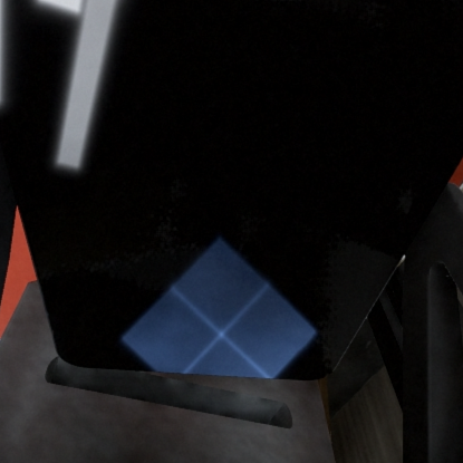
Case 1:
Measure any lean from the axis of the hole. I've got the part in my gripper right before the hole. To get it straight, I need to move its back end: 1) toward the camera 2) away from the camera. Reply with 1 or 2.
2
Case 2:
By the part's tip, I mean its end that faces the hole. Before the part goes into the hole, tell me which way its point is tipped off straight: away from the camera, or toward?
Away
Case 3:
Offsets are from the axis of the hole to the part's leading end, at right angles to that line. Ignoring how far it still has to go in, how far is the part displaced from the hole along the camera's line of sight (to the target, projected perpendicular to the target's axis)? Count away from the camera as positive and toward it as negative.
-2 mm
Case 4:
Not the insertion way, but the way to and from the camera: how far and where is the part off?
2 mm too close to the camera
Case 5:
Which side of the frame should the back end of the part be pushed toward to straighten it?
Right
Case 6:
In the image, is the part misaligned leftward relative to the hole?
No
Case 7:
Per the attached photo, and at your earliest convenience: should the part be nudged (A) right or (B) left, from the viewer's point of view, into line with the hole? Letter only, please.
B
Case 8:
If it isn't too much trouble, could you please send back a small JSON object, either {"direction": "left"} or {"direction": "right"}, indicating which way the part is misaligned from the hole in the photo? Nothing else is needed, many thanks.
{"direction": "right"}
